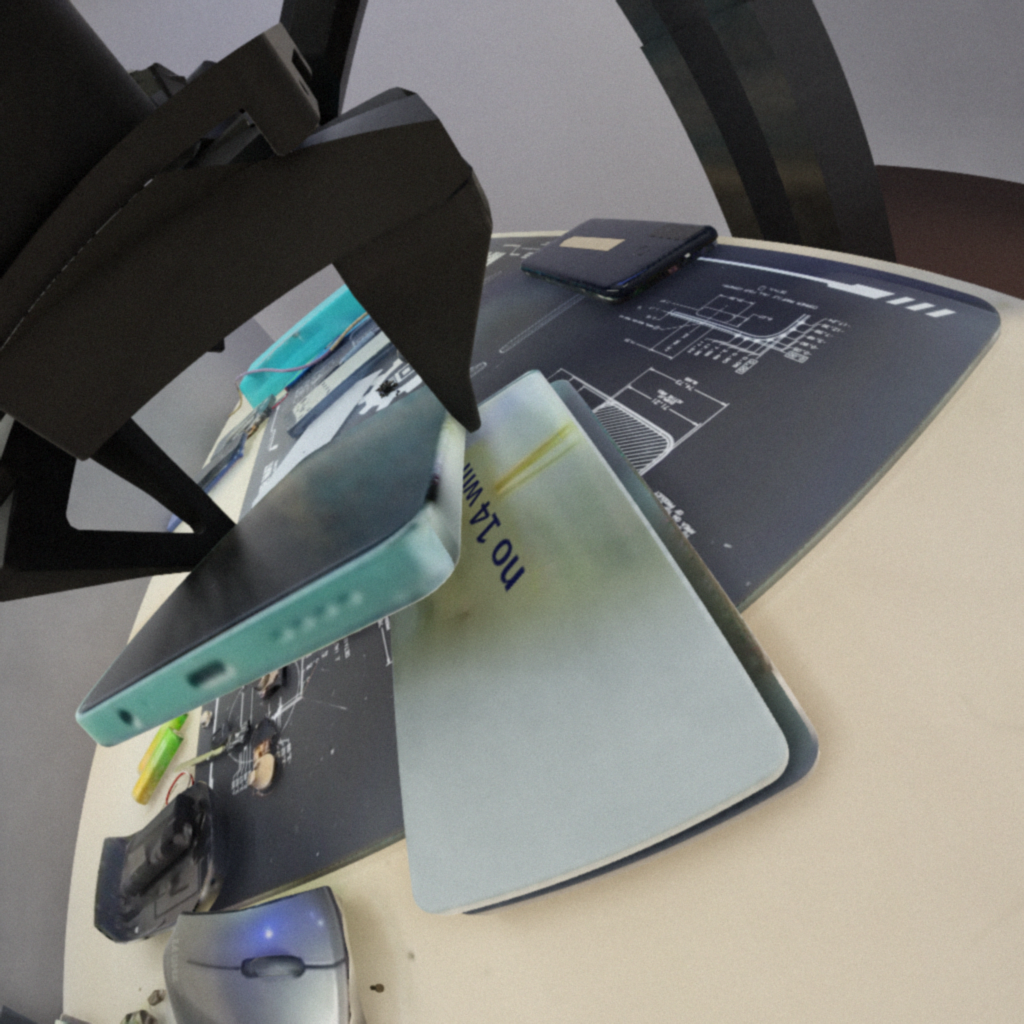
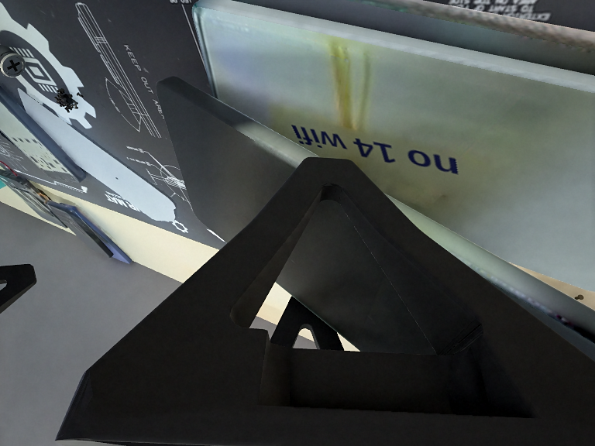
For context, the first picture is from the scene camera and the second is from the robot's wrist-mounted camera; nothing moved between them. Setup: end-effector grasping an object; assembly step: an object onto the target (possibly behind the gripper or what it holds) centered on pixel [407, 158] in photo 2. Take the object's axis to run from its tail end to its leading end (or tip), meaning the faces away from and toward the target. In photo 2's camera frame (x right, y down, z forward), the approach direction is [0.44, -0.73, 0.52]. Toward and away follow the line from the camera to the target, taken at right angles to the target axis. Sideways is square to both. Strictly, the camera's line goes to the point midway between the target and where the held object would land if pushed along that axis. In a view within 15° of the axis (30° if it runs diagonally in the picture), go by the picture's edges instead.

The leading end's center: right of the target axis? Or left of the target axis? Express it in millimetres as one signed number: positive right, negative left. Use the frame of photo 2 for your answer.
-14.8
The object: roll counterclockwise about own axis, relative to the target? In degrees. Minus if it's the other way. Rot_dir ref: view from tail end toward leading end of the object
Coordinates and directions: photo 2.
0
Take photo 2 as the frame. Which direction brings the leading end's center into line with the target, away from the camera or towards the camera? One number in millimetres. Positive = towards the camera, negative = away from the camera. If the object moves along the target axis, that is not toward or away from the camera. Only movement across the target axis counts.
+31.1
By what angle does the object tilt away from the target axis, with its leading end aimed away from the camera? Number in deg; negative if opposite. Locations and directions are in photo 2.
+5
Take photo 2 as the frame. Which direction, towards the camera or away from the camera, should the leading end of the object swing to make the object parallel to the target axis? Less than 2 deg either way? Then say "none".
towards
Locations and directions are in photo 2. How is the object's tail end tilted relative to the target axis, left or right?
left
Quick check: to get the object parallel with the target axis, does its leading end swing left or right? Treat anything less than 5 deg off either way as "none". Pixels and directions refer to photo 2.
left
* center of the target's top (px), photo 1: (494, 545)
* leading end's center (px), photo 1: (343, 496)
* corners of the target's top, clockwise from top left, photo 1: (386, 466), (536, 365), (801, 760), (410, 917)
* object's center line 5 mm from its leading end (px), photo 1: (334, 481)
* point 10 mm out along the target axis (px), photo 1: (473, 521)
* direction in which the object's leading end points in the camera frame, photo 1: [0.45, 0.81, 0.37]
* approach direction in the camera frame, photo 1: [0.51, 0.64, 0.57]
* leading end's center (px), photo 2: (322, 243)
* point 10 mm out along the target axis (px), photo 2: (399, 177)
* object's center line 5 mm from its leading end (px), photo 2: (314, 250)
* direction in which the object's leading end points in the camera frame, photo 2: [0.65, -0.55, 0.52]
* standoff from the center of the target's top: 28.2 mm
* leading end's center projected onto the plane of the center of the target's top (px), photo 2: (348, 194)
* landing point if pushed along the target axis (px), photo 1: (406, 556)
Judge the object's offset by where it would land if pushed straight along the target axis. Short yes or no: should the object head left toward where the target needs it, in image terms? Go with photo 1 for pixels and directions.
No
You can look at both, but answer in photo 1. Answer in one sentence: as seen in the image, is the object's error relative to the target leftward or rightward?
Its error is leftward.
